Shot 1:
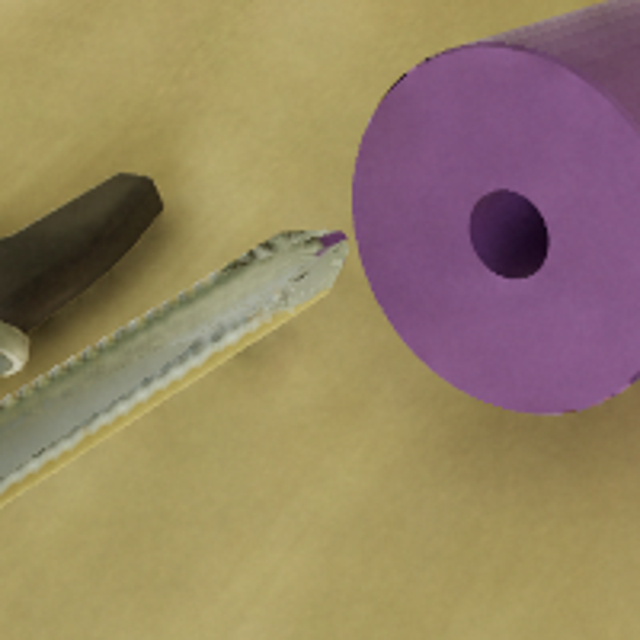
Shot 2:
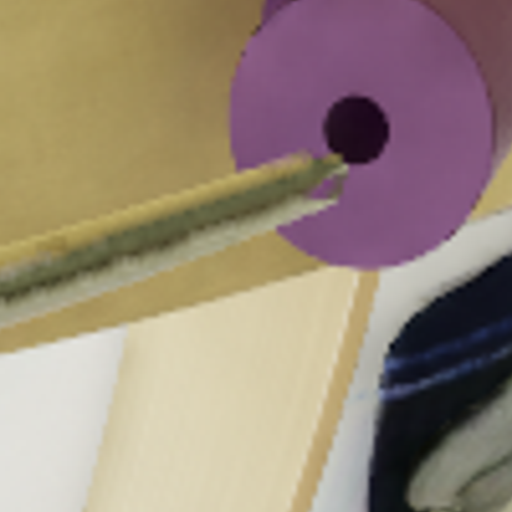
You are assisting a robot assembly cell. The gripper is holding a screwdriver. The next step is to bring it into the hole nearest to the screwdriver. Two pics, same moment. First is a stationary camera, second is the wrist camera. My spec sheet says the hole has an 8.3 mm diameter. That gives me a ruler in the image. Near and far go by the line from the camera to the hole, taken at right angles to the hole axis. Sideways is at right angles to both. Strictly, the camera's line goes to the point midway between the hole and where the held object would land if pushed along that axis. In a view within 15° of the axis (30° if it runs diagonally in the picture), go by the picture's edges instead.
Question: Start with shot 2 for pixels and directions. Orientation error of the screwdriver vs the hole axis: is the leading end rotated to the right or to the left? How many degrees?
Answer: 13° right
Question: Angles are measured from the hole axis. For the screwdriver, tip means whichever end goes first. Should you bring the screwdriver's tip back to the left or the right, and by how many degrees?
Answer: The left, 13°
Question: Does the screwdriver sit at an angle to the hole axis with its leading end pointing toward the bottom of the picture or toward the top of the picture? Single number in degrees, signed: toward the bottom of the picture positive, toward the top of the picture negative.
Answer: +5
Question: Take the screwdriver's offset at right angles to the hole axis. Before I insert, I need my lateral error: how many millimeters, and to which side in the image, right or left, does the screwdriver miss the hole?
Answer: 3.7 mm, right
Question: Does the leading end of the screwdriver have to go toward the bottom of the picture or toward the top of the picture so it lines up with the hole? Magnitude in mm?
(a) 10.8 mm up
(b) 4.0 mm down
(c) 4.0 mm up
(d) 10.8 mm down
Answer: b
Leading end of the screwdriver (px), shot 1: [339, 241]
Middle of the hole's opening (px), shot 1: [508, 234]
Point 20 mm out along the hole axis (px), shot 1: [371, 300]
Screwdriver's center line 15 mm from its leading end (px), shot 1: [197, 329]
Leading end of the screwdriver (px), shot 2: [340, 168]
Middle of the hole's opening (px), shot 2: [356, 130]
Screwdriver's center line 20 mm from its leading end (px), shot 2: [235, 208]
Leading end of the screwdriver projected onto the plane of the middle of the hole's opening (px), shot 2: [393, 108]
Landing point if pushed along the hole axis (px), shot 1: [475, 183]
